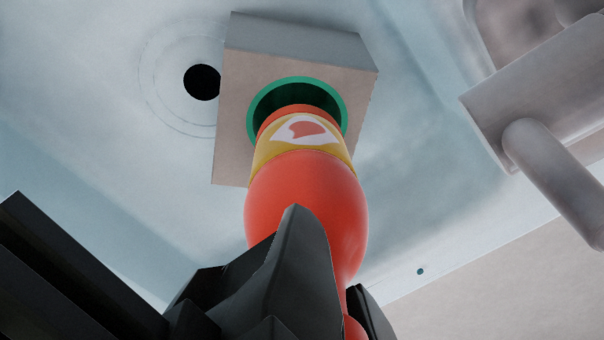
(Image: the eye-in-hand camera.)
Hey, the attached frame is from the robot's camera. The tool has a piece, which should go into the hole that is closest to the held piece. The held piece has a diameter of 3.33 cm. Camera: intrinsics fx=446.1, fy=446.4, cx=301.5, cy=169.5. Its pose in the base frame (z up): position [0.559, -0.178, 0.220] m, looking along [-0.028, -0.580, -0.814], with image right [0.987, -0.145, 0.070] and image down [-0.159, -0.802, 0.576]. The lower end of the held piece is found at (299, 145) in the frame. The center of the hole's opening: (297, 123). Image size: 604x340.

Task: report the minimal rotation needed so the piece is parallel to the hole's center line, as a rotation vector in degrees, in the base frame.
[12, 0, 0]
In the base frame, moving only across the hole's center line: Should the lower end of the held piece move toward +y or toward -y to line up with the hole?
+y
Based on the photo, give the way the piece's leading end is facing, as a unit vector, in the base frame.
[0.00, -0.21, -0.98]
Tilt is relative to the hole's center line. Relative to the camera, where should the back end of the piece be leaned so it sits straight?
Away from the camera
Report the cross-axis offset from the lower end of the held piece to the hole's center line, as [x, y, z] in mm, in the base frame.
[0.4, 6.5, 0.0]
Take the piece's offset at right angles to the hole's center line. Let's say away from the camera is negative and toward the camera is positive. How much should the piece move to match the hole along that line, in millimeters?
+6.5 mm
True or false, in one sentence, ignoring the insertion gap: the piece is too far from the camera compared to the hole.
True, it is too far from the camera.
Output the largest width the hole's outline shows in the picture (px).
89
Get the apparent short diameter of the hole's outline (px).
78
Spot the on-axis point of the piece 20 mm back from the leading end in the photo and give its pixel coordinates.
(301, 165)
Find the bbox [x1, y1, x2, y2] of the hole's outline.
[252, 82, 341, 160]
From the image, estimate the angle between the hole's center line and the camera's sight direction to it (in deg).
30
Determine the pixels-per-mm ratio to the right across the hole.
2.6
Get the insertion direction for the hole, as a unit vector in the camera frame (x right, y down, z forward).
[-0.07, -0.58, 0.81]
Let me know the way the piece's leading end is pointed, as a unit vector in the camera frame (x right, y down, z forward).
[-0.03, -0.39, 0.92]
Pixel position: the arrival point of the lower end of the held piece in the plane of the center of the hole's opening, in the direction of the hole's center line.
(298, 138)
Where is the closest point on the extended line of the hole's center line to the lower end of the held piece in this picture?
(298, 130)
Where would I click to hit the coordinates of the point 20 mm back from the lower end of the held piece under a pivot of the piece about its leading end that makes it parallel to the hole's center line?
(303, 176)
